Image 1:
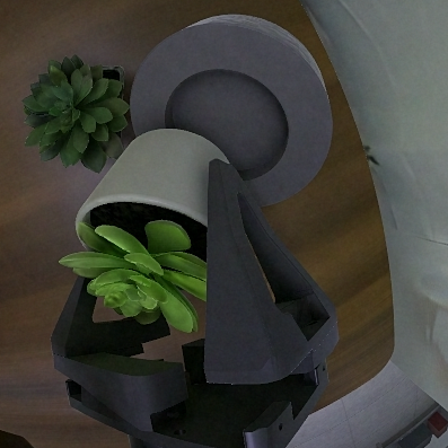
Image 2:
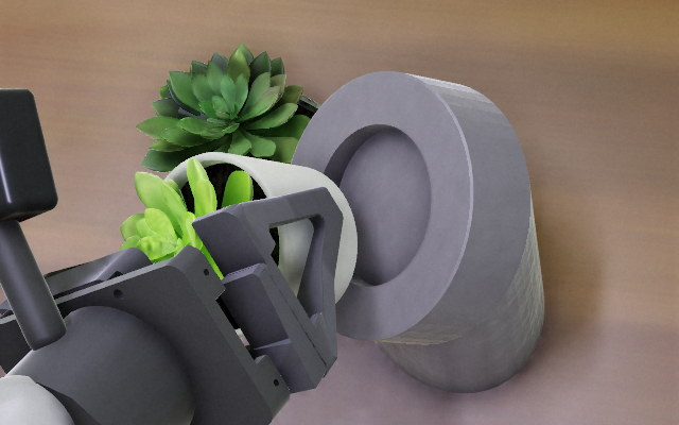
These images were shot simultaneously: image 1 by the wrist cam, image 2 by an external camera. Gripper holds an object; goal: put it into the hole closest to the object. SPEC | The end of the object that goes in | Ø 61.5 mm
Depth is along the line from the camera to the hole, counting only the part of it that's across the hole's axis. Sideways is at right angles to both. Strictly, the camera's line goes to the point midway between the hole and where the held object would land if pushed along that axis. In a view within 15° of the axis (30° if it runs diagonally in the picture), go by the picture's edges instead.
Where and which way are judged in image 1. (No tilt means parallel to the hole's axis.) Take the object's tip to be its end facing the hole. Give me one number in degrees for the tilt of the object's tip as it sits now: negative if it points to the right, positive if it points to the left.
+10°
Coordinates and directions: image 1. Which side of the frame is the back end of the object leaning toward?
Right
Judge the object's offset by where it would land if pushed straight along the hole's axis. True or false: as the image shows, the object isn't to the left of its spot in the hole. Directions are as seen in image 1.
False
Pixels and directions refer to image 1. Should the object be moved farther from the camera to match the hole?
No
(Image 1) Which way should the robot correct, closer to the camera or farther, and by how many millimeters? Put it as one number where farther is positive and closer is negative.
-33 mm
